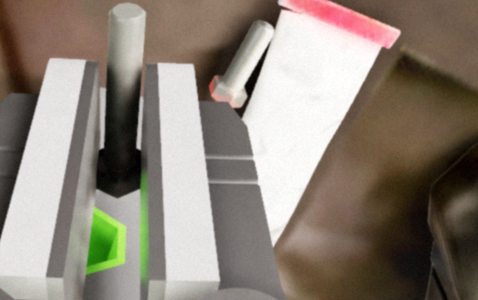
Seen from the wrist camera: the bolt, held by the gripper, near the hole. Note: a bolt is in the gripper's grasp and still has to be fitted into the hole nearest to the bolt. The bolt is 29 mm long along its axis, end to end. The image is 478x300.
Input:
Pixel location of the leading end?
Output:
(118, 180)
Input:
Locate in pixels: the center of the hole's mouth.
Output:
(85, 237)
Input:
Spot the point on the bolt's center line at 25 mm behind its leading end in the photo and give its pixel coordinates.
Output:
(123, 42)
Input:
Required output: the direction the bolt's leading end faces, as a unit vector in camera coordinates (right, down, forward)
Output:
[-0.07, 0.84, 0.55]
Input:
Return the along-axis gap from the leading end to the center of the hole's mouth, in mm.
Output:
14.5 mm
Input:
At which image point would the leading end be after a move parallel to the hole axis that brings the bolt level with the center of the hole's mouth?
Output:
(98, 239)
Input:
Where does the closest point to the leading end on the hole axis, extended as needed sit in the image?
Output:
(104, 177)
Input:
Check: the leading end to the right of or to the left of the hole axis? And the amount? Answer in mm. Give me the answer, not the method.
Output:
right, 2.2 mm
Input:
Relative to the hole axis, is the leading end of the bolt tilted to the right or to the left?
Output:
right
